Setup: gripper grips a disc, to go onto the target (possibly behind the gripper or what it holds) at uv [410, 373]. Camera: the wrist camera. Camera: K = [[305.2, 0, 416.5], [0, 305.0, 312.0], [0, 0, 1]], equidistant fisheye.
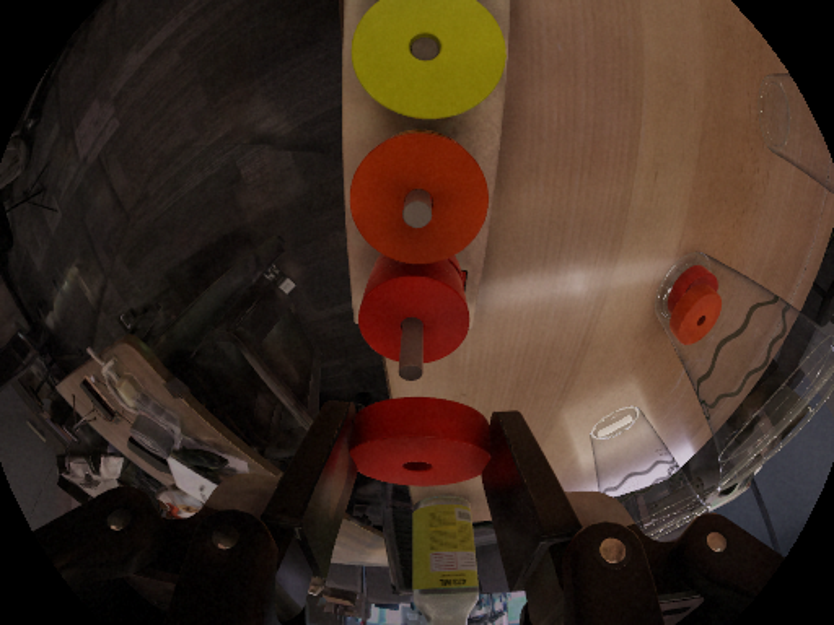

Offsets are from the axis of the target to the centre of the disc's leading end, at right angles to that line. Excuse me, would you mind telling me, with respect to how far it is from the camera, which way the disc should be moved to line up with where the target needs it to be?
Nearer the camera
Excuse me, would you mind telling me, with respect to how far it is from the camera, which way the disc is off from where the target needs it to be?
Too far from the camera
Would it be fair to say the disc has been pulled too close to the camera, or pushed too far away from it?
pushed
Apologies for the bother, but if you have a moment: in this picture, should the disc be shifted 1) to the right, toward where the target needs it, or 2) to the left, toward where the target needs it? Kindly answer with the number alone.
2
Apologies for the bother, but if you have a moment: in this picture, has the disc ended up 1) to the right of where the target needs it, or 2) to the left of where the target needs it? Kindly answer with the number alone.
1
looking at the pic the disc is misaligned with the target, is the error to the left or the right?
to the right
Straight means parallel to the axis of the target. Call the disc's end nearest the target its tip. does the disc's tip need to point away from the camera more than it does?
yes
